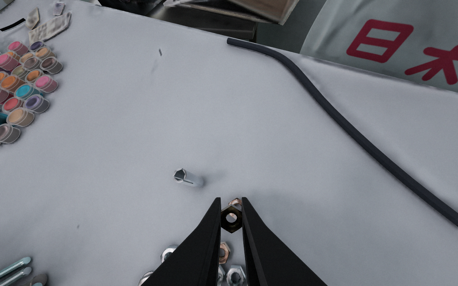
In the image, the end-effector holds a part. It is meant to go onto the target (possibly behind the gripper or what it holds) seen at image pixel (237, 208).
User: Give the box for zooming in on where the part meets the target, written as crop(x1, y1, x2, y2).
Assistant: crop(180, 170, 280, 270)
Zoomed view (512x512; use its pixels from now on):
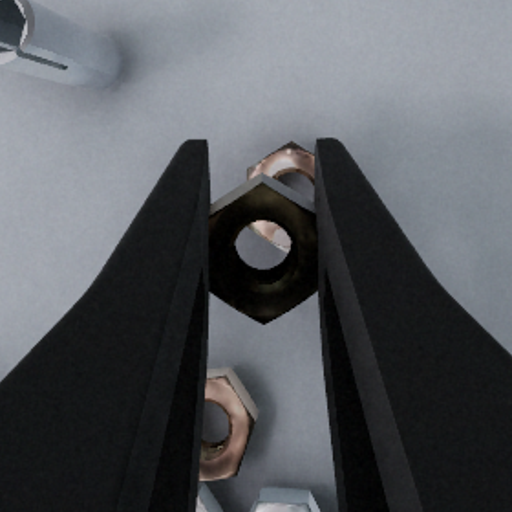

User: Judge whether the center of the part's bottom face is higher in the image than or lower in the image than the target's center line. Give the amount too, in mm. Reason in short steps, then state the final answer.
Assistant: Leading end at (262, 237), target at (292, 198)
Gap along the axis ≈ 28.1 mm
Pushed straight on, it lands at (279, 221)
Its miss has a component of 23.3 px down in the image
Scale that way ≈ 6.45 px/mm
Offset = 23.3 / 6.45 = 3.6 mm
Answer: Lower, 3.6 mm

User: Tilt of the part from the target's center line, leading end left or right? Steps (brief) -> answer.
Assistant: Leading end at (262, 237)
10 mm back along its center line: (263, 261)
If it were straight, that would be at (254, 245)
The difference has a component of 8.2 px right
At about 8.03 px/mm, that's 8.2 / 8.03 = 1.0 mm
Its back end leans asin(1.0 / 10) = 6° that way, so its leading end points left
Answer: Left

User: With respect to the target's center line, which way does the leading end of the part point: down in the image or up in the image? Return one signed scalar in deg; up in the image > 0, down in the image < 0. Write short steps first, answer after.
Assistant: Leading end at (262, 237)
10 mm back along its center line: (263, 261)
If it were straight, that would be at (254, 245)
The difference has a component of 16.7 px down in the image
At about 8.99 px/mm, that's 16.7 / 8.99 = 1.9 mm
Its back end leans asin(1.9 / 10) = 11° that way, so its leading end points up in the image
Answer: 11
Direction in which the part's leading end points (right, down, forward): [0.01, 0.17, 0.99]
